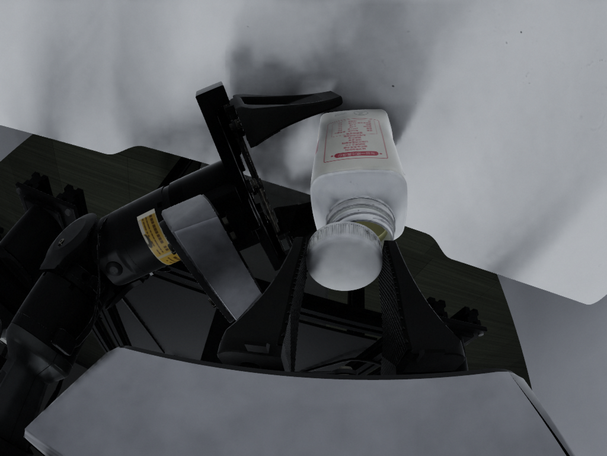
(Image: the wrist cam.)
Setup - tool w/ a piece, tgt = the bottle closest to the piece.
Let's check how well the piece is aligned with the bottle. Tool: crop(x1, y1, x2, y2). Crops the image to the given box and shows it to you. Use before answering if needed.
crop(290, 130, 480, 320)
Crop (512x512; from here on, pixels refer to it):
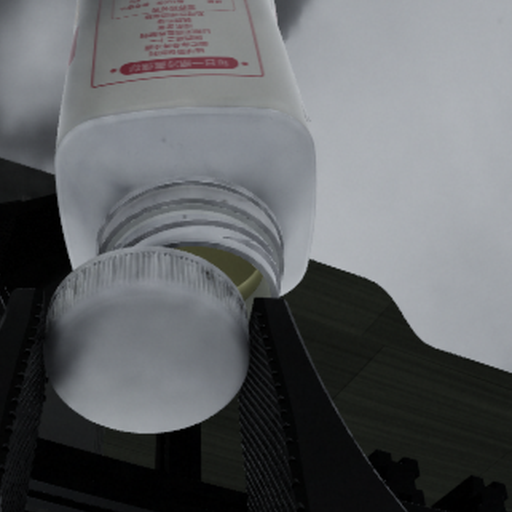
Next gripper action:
Swing the piece's rear end 6° further from the camera, pivoting on its leading end. Move the piece 9 mm to the right. Then slide it straight on.
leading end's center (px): (147, 327)
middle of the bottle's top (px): (191, 307)
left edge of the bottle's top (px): (103, 307)
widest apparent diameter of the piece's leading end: 200 px
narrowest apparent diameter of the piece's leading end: 152 px
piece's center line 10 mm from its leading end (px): (146, 362)
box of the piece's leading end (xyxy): [47, 245, 247, 397]
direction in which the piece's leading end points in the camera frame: [0.11, -0.60, 0.79]
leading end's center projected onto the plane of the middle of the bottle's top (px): (147, 307)
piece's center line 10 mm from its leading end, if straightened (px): (146, 366)
